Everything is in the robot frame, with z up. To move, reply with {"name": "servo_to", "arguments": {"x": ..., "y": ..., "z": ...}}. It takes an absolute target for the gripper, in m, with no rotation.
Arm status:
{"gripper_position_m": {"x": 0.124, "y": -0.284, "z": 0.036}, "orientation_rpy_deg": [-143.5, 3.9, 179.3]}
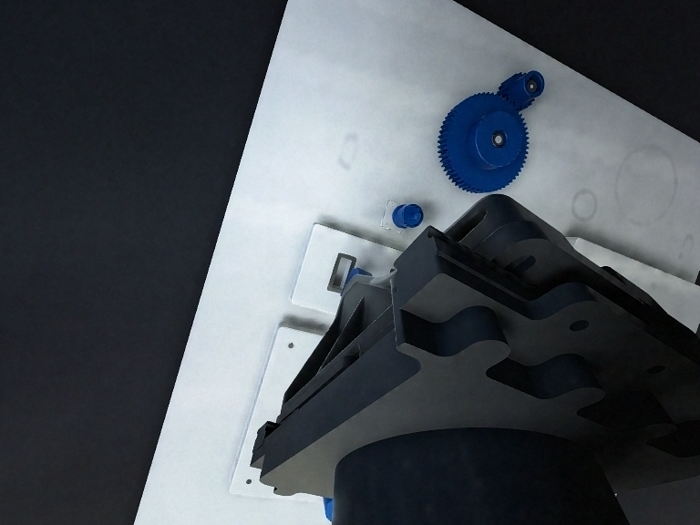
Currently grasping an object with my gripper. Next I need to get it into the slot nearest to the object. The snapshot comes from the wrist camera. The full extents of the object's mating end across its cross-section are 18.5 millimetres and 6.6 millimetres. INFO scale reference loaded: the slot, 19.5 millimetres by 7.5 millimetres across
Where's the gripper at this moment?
{"x": 0.124, "y": -0.284, "z": 0.036}
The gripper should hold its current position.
{"name": "servo_to", "arguments": {"x": 0.124, "y": -0.284, "z": 0.036}}
